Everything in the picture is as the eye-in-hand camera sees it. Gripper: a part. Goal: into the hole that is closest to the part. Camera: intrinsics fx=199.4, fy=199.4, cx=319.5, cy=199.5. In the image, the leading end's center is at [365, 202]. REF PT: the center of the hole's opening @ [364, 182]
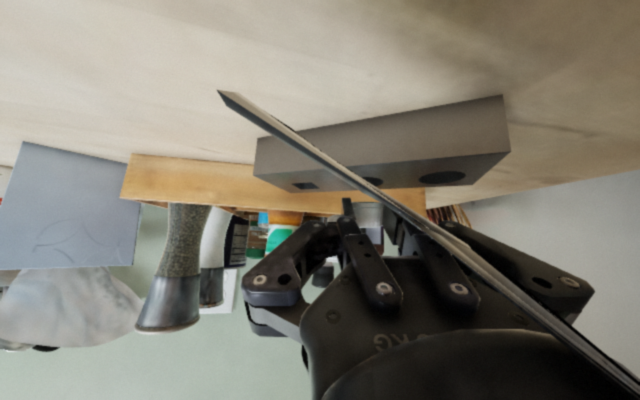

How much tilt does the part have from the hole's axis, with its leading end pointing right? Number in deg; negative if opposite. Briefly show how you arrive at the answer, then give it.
Leading end at [365, 202]
10 mm back along its center line: [364, 214]
If it were straight, that would be at [365, 214]
The difference has a component of 0.1 px left
At about 1.23 px/mm, that's 0.1 / 1.23 = 0.1 mm
Its back end leans asin(0.1 / 10) = 1° that way, so its leading end points right
Final answer: +1
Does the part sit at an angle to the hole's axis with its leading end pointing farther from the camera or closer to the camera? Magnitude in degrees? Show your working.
If it were straight, the part would be seen about 79° from end-on
It's seen about 92° from end-on
Its back end leans 92 - 79 = 13° farther from the camera, so its leading end points closer to the camera
Final answer: closer, 13°
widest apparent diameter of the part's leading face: 37 px
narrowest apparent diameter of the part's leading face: 1 px
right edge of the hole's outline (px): [383, 182]
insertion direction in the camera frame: [0.05, -0.98, 0.20]
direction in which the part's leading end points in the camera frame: [0.01, -1.00, -0.03]
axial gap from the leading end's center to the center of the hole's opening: 18.6 mm
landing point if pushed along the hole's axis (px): [365, 181]
